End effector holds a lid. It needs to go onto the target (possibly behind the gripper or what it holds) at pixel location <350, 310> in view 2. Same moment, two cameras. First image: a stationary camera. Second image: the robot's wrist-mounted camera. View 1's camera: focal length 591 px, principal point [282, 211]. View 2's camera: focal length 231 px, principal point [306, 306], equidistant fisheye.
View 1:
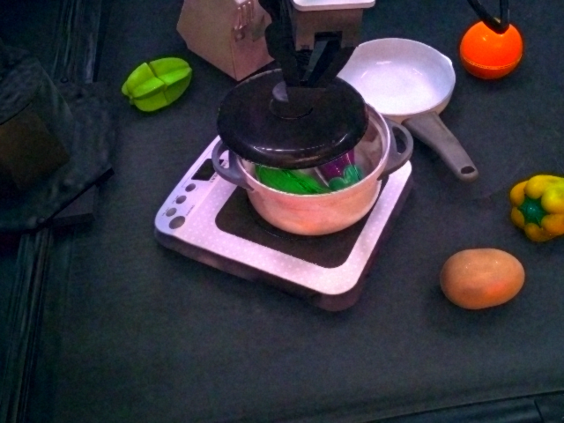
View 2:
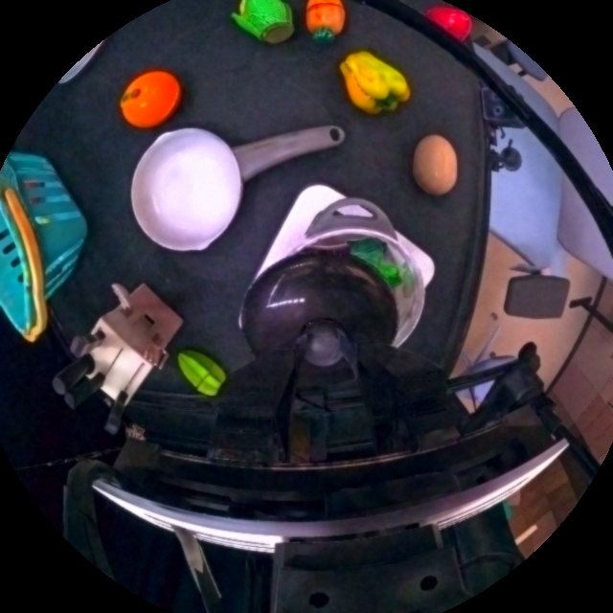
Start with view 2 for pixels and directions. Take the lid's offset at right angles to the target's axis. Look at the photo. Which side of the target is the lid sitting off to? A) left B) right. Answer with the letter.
A
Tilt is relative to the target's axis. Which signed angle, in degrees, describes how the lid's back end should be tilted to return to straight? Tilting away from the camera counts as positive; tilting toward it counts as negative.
+2°
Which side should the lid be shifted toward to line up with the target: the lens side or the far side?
the lens side
